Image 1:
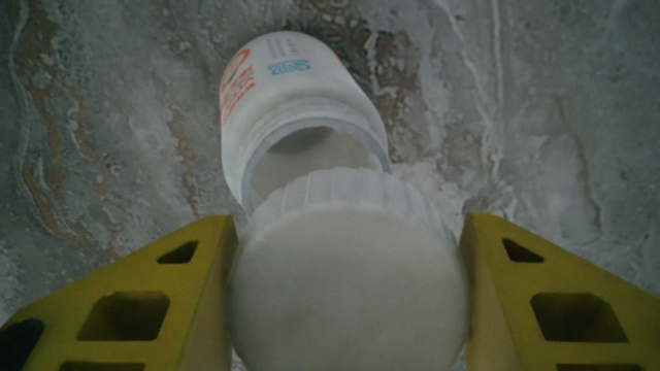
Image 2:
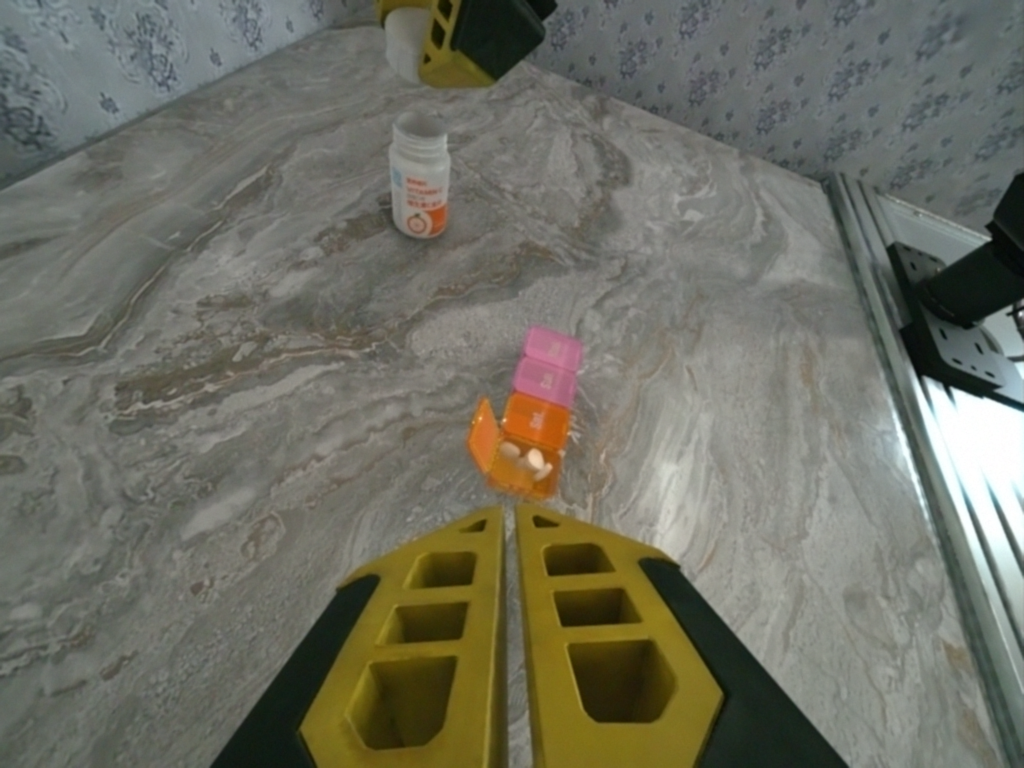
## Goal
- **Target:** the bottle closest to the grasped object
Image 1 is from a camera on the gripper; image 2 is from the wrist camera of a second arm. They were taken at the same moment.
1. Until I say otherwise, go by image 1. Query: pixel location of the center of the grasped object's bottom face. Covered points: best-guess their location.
(347, 272)
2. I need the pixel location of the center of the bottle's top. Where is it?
(318, 190)
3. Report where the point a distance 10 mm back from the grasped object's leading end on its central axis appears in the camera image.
(347, 299)
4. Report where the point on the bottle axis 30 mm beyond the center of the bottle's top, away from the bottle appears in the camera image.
(341, 255)
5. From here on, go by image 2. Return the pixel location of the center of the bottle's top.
(420, 124)
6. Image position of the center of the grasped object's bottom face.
(422, 61)
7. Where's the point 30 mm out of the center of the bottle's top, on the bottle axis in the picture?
(421, 71)
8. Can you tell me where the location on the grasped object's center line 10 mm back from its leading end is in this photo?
(422, 41)
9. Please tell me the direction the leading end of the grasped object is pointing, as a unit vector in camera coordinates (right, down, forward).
[-0.26, 0.31, 0.91]
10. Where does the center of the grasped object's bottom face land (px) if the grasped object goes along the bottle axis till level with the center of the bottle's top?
(421, 123)
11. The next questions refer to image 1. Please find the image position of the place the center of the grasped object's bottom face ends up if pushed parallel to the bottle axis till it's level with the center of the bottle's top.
(319, 193)
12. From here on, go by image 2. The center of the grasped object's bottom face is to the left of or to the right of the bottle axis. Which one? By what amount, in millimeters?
0.6 mm right
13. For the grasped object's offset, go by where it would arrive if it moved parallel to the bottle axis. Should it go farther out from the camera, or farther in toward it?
Farther in toward the camera, 0.7 mm.
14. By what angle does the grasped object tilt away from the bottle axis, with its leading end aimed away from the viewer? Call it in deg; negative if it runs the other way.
11.4
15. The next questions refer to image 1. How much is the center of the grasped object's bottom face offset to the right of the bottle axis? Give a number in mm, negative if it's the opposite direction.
0.0
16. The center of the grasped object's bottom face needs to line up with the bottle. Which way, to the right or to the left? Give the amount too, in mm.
0.0 mm
